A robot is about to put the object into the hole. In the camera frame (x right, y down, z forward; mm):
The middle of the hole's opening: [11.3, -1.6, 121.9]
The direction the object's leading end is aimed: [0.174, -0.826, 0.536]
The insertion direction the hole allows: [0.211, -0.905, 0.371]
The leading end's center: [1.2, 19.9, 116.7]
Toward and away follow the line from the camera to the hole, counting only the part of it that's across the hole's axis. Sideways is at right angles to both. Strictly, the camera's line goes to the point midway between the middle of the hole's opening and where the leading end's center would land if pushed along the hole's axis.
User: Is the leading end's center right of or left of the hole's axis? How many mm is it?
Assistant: 5 mm left

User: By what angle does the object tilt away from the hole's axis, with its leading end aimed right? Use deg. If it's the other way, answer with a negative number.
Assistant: -2

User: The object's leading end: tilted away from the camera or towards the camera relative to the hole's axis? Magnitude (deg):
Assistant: 11° away

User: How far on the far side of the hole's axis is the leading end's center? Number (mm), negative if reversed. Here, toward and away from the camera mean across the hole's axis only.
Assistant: +3
